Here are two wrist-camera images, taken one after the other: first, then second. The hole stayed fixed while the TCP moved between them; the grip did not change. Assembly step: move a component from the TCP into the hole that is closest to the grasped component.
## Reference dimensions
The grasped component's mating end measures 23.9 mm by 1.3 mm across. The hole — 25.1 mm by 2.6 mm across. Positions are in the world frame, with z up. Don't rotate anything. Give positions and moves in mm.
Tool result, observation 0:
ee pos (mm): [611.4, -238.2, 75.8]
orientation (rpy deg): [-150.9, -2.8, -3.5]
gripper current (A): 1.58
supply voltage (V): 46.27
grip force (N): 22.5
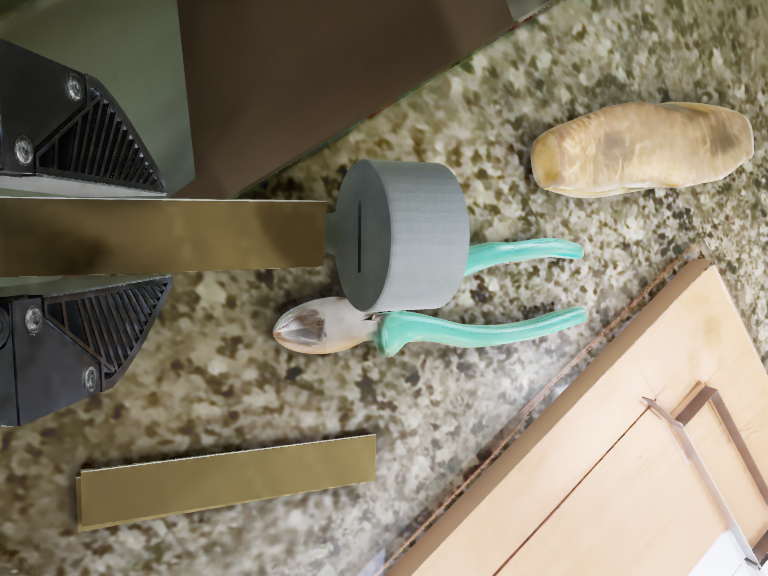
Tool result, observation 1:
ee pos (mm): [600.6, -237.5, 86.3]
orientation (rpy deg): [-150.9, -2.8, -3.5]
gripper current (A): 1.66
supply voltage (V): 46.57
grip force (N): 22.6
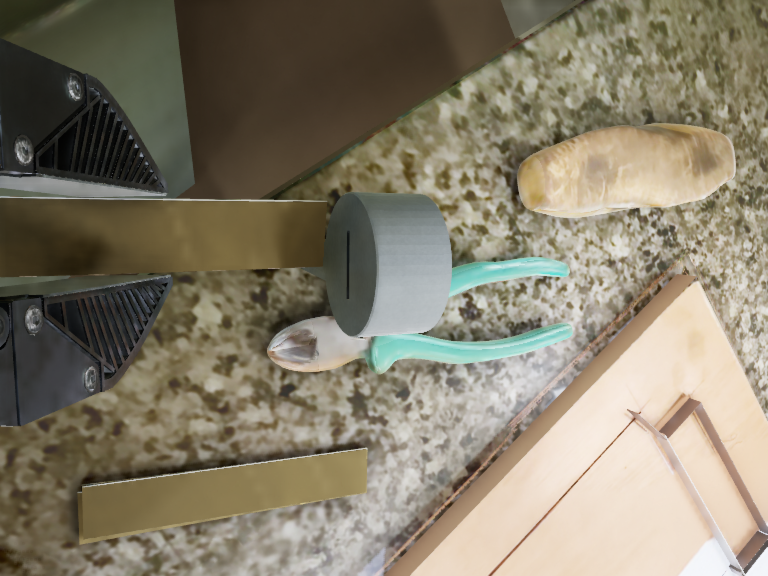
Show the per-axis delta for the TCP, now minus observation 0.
[-10.8, 0.7, 10.5]
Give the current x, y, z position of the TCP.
[600.6, -237.5, 86.3]
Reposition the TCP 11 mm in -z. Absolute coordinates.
[600.6, -237.5, 75.3]
